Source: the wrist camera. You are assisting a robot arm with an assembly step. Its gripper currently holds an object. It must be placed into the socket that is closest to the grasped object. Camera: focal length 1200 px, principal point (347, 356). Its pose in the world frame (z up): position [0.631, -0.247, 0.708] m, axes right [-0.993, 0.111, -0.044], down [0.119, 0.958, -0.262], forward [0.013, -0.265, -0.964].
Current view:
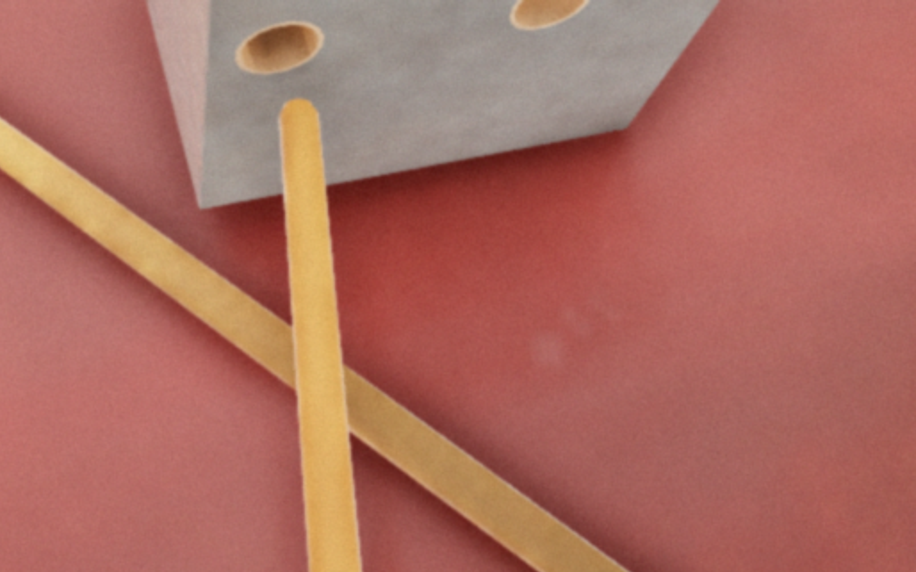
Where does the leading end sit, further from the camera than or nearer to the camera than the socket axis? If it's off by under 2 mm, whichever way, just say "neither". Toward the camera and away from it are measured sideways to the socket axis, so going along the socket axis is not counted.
further

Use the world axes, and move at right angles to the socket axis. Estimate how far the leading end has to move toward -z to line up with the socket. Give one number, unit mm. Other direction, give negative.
-3

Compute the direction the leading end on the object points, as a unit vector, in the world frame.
[-0.03, -1.00, 0.00]

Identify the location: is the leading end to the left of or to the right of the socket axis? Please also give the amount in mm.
0 mm

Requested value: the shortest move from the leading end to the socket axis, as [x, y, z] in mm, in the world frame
[0.3, 0.1, 3.4]

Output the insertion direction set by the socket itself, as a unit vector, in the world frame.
[0.15, -0.99, 0.00]
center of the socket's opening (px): (279, 48)
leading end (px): (297, 105)
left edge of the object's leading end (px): (278, 108)
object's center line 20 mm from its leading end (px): (311, 280)
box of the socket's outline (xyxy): [240, 24, 318, 71]
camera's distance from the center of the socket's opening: 13.2 cm
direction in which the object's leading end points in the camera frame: [-0.08, -0.96, 0.27]
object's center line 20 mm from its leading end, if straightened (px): (346, 274)
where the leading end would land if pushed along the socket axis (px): (285, 63)
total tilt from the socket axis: 10°
